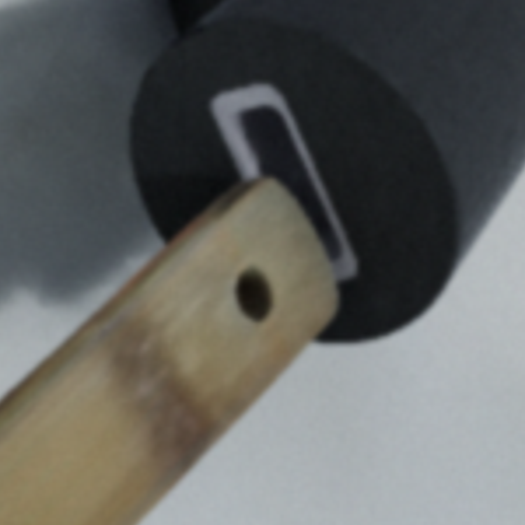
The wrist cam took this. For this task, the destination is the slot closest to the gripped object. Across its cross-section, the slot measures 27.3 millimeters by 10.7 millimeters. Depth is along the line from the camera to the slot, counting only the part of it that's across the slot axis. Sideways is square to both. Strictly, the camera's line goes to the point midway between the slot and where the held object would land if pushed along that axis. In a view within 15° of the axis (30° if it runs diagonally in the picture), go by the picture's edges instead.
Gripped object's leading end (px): x=301, y=232
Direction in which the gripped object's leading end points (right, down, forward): [0.62, -0.35, 0.70]
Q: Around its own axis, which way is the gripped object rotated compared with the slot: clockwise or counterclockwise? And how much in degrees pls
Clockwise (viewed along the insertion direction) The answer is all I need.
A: Counterclockwise, 5 deg
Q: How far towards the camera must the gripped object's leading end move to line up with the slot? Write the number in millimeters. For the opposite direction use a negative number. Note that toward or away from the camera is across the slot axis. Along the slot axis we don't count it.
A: 4.1
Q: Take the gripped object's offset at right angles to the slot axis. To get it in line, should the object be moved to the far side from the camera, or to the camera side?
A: To the camera side, 4.1 mm.
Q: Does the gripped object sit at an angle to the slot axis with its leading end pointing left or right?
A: Right
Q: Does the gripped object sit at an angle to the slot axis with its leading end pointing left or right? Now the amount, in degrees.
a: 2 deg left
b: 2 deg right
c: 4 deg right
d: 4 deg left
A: c
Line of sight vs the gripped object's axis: 46 deg
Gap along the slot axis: 0.6 mm
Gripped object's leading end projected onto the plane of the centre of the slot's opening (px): x=302, y=230
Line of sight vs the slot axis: 39 deg
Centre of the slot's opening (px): x=283, y=186
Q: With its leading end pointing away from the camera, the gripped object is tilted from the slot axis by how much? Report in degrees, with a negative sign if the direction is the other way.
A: -6
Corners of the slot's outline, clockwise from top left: x=221, y=115, x=277, y=101, x=347, y=258, x=290, y=268
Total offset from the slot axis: 7.8 mm
